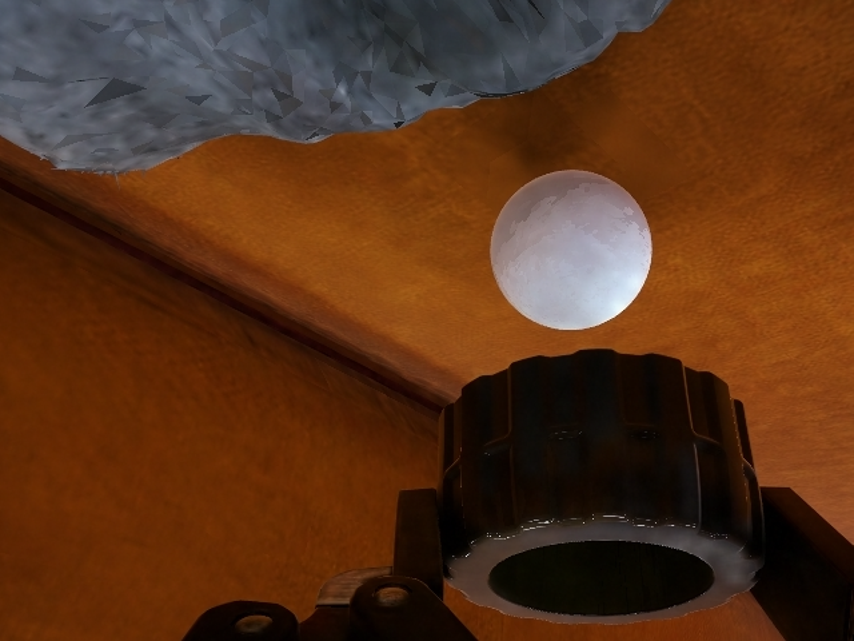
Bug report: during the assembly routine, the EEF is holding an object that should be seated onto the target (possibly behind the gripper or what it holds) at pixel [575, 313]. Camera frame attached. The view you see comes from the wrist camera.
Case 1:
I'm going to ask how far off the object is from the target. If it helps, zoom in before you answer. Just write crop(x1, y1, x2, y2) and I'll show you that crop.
crop(330, 131, 840, 641)
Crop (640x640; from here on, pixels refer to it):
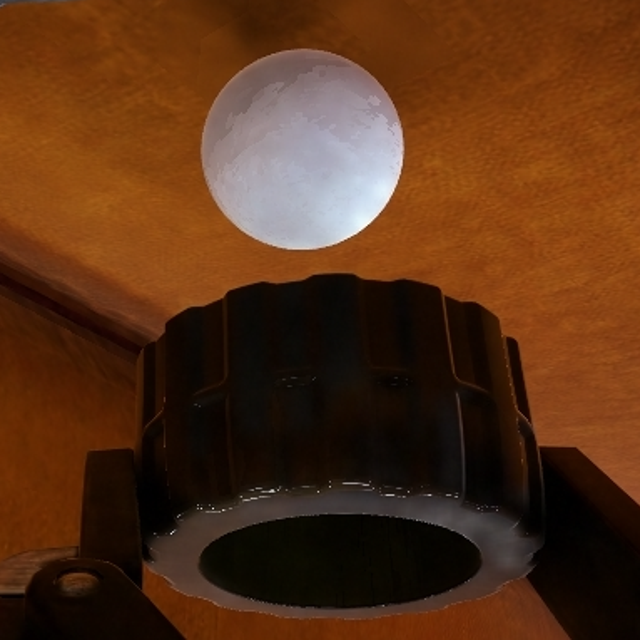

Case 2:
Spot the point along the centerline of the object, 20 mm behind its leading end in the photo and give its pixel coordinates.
[331, 490]

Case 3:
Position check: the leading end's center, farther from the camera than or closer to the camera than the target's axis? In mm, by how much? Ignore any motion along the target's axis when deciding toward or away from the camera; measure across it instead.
2.6 mm farther

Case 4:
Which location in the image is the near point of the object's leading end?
[313, 269]

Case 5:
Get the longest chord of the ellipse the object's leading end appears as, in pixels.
383

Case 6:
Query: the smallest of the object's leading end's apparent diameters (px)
184

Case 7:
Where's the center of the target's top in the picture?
[307, 229]

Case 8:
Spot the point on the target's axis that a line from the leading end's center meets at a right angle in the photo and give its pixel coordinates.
[319, 367]

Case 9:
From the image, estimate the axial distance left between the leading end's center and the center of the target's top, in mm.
27.7

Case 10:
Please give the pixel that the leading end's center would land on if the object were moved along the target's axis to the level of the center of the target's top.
[310, 237]
